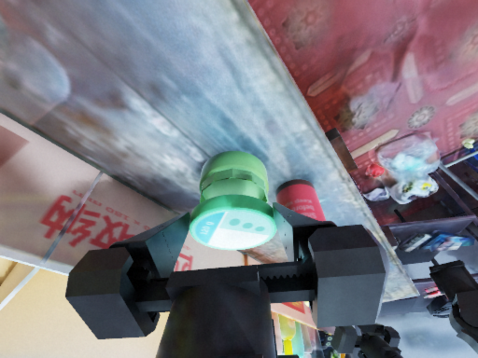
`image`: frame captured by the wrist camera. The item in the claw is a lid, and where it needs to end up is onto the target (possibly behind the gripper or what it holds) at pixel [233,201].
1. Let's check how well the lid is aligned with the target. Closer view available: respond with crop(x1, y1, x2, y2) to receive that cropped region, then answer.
crop(160, 160, 280, 280)
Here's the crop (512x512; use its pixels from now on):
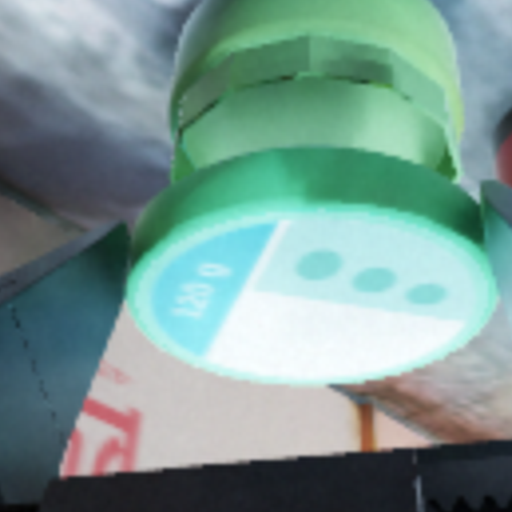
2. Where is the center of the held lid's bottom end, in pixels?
[312, 250]
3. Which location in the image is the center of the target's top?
[315, 177]
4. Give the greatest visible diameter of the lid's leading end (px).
356
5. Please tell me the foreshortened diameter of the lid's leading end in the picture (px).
192
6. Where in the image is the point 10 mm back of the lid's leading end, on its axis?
[313, 286]
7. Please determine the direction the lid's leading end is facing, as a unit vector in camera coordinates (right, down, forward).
[-0.02, -0.74, 0.67]
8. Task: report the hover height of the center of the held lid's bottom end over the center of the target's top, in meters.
0.0300
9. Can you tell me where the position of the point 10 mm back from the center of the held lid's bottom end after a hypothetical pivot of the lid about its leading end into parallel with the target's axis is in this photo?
[312, 285]
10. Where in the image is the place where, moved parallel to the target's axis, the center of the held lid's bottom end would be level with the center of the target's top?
[313, 157]
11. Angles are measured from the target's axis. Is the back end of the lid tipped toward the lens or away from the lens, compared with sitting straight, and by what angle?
Away from the lens, 3°
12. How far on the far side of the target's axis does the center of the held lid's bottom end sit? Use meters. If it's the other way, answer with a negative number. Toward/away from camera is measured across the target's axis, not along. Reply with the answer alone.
-0.0082
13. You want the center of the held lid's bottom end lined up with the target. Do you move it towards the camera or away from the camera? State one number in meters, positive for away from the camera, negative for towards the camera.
0.0082
